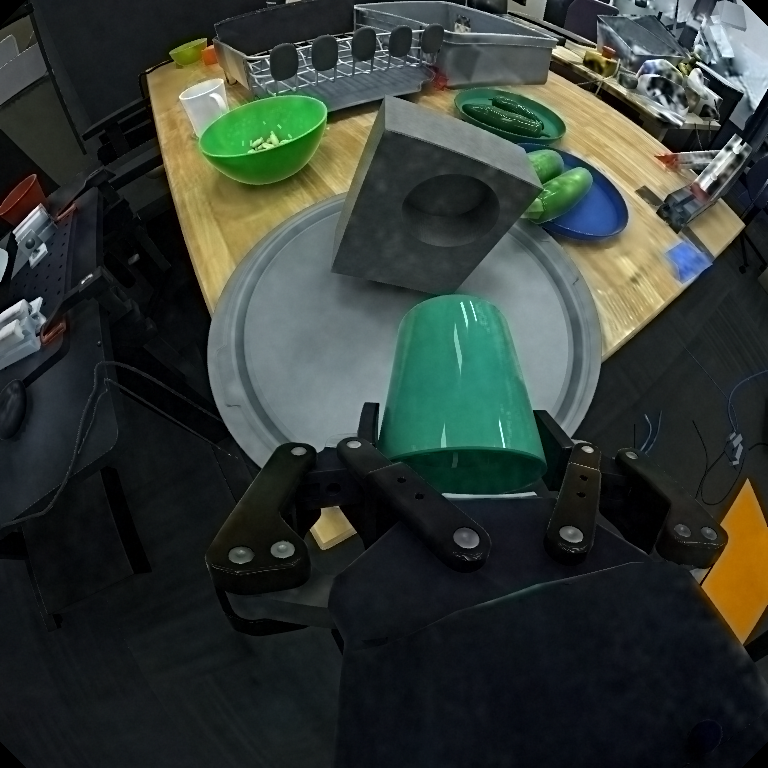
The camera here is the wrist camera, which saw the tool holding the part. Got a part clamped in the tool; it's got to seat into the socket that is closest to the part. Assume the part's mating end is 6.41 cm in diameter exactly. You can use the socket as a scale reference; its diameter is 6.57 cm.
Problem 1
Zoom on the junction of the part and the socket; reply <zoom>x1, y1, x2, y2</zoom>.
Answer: <zoom>200, 70, 660, 530</zoom>
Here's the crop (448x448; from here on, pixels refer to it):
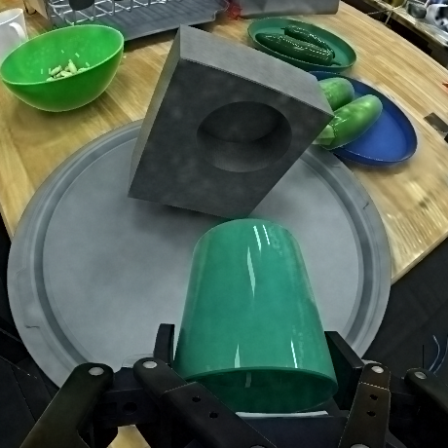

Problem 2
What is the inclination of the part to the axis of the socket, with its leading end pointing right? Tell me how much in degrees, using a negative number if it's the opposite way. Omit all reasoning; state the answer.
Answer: 2

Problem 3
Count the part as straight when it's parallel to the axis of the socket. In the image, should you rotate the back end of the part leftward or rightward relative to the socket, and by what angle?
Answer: Rightward, 2°

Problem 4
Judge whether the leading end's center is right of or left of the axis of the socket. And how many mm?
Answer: 7.2 mm left

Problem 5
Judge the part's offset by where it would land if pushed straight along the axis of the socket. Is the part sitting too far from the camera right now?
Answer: Yes

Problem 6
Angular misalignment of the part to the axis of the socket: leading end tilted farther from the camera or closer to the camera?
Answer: farther

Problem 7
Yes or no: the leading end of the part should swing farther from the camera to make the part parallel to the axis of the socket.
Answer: no

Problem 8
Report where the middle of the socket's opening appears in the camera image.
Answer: (244, 139)

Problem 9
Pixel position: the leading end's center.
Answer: (247, 251)

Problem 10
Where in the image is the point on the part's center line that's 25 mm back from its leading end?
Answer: (249, 289)

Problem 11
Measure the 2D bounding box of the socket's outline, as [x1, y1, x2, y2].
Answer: [196, 101, 291, 171]

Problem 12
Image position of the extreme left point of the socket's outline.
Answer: (196, 146)

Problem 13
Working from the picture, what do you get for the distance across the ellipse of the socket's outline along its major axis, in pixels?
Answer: 96

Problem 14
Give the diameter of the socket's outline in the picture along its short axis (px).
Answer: 70

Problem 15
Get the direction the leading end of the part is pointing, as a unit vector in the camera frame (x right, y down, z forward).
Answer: [0.07, -0.87, 0.49]

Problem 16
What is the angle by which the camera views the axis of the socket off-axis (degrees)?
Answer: 42

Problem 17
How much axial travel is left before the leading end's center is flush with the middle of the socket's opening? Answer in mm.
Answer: 86.8 mm

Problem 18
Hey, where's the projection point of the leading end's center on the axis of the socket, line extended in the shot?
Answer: (260, 247)

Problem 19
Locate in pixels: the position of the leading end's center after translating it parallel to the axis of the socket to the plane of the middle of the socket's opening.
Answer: (234, 144)

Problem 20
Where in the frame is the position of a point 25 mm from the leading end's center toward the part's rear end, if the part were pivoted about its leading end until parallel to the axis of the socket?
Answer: (251, 293)
